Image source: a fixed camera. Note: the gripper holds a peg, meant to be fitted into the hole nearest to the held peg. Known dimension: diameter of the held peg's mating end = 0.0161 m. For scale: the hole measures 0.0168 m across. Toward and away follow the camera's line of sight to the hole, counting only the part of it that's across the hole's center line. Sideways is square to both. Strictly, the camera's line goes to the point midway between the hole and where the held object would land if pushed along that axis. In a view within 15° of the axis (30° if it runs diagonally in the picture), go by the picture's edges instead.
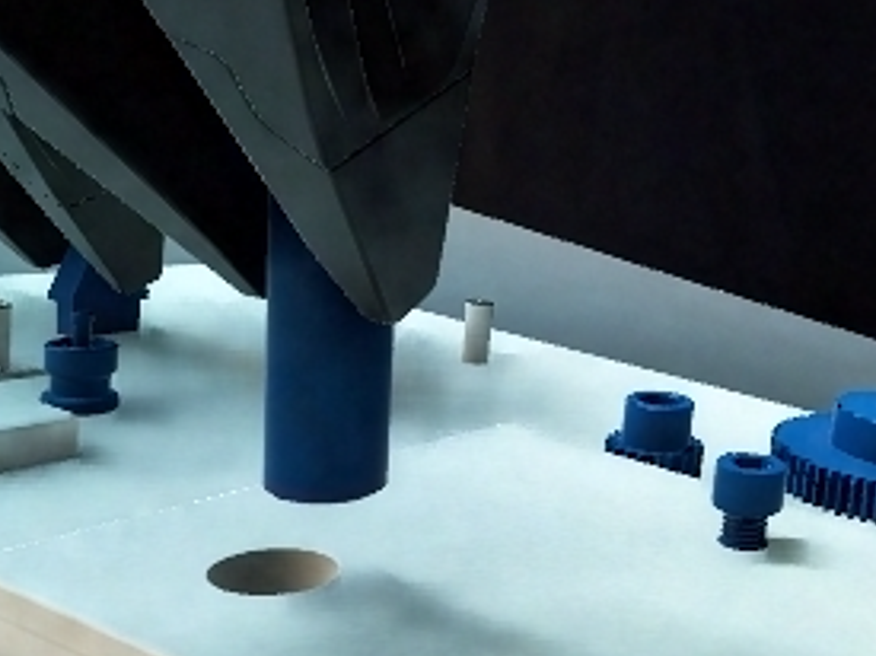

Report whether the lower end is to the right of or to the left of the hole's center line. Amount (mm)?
Right, 5.9 mm

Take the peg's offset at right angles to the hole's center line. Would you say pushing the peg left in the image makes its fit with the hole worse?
No

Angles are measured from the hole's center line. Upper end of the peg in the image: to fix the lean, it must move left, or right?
right

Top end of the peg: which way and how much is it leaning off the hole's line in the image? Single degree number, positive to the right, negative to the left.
-2°
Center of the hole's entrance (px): (274, 570)
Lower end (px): (326, 484)
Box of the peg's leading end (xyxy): [262, 465, 387, 506]
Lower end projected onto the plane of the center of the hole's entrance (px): (320, 574)
